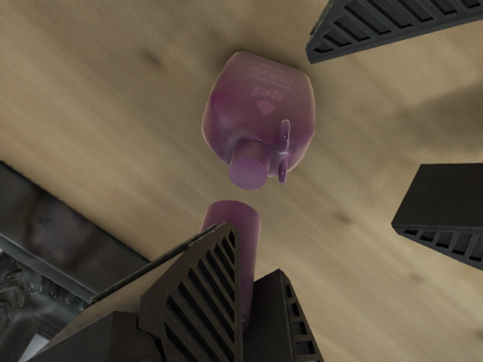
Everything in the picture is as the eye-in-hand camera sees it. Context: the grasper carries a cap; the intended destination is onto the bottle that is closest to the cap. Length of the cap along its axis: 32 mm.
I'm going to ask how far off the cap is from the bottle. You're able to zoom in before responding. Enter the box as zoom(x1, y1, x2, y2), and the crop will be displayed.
zoom(160, 110, 300, 250)
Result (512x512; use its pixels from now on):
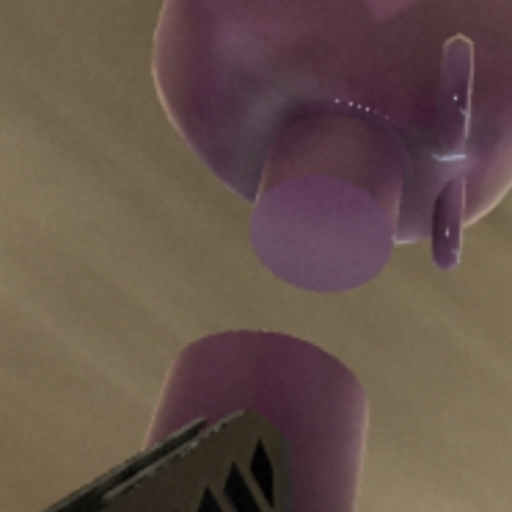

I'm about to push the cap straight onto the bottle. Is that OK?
No. Swing the cap's tail end 9° towards the camera, pivoting on its leading end. Move the cap 1.5 mm right and 3.1 mm towards the camera. Then slide it straight on.
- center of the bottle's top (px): [321, 235]
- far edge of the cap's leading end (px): [255, 456]
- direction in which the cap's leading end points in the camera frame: [0.16, -0.71, 0.68]
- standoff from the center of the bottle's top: 16.1 mm
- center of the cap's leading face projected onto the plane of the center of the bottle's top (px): [296, 261]
